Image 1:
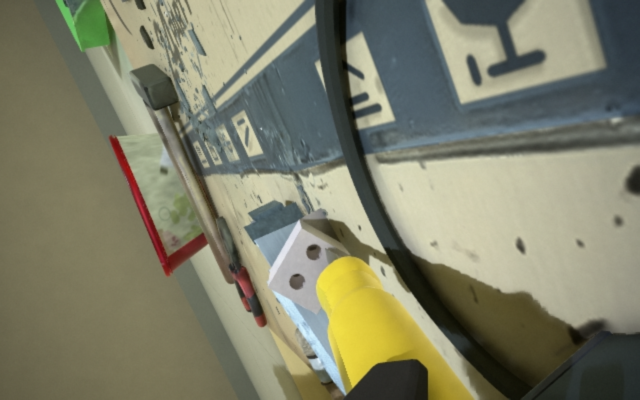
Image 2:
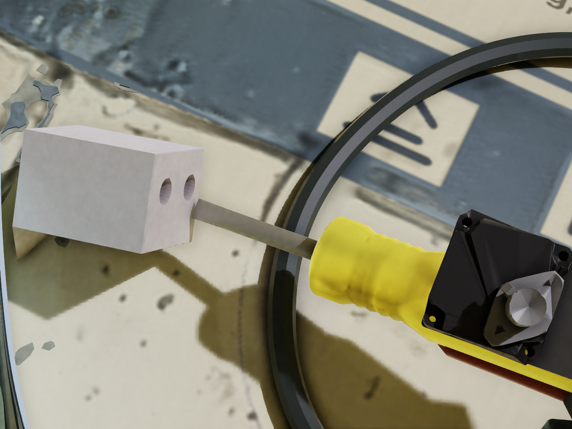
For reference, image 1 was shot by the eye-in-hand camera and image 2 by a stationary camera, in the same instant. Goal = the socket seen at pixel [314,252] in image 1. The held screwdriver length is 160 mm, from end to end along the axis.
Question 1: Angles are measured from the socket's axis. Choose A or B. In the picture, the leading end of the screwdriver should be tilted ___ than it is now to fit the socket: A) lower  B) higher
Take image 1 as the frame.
A

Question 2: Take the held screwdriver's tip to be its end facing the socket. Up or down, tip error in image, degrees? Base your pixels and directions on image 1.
Up 7°

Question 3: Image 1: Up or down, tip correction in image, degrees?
Down 7°

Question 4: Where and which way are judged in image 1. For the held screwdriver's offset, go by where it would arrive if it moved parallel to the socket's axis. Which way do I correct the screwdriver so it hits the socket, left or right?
left

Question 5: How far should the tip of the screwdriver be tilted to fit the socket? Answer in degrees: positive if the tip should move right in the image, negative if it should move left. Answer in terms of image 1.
+4°
